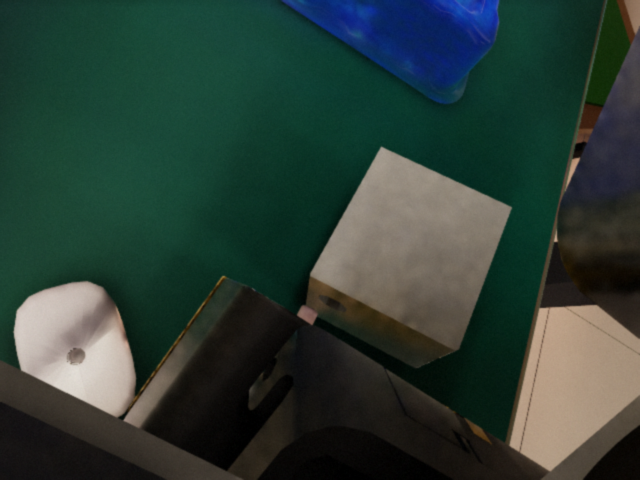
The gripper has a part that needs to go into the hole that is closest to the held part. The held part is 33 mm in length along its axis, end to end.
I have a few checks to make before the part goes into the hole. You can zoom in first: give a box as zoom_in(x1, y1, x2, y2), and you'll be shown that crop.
zoom_in(270, 260, 370, 360)
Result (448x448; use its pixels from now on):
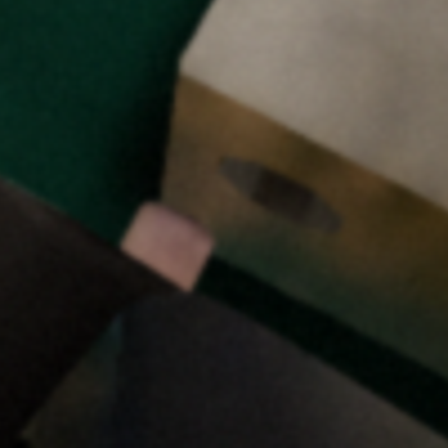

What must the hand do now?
Swing the part's tail end 3 deg away from the camera, pivoting on its leading end. Shift the part 5 mm right and 11 mm towards the camera. Then slide it straight in.

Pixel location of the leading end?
(179, 221)

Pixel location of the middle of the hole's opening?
(280, 194)

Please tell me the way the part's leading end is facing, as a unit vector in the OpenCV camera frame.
[0.43, -0.80, 0.42]

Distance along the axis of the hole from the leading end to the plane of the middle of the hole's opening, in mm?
2 mm

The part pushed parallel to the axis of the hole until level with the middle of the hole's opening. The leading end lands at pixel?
(191, 199)
